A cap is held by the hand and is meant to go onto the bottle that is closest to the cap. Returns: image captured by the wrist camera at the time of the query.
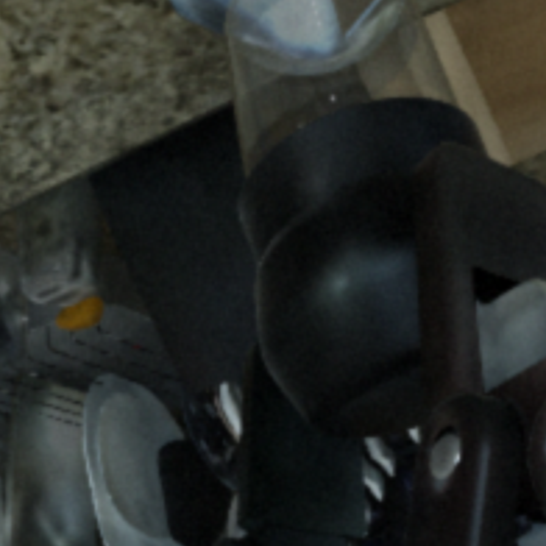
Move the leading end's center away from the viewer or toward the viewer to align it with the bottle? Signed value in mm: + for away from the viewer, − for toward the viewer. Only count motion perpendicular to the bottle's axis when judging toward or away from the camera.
2.3

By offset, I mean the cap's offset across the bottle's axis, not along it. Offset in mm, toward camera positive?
2.3 mm

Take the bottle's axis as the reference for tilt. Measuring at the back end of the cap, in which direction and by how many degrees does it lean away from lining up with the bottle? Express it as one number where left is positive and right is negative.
-4°

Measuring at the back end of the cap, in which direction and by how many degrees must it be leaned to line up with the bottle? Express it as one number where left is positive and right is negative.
+4°

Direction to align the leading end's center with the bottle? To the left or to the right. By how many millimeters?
Right, 0.3 mm
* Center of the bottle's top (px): (358, 163)
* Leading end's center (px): (363, 183)
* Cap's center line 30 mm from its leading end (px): (418, 324)

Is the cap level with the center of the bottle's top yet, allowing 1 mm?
No
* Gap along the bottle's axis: 6.2 mm
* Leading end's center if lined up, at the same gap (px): (366, 189)
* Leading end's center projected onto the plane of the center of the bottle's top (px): (355, 157)
